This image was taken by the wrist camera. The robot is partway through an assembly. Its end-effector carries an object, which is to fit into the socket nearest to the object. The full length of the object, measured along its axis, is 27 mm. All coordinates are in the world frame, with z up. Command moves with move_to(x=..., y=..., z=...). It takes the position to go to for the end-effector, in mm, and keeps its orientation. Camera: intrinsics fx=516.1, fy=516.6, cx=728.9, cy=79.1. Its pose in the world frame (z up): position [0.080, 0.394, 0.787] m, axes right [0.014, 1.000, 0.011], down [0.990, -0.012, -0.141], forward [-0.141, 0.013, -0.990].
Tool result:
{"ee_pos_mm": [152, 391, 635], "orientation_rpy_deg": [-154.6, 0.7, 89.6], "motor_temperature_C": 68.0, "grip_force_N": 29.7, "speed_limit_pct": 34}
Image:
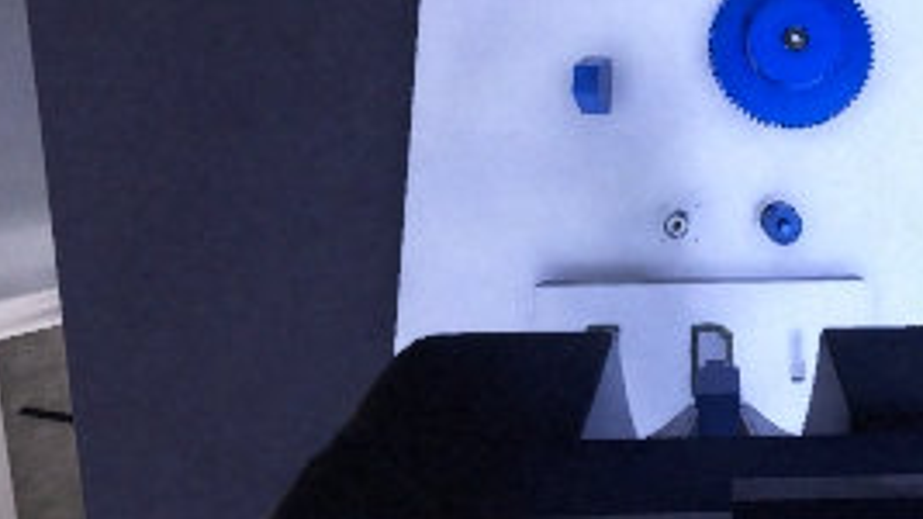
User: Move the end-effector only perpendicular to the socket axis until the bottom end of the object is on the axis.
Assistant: move_to(x=150, y=388, z=635)
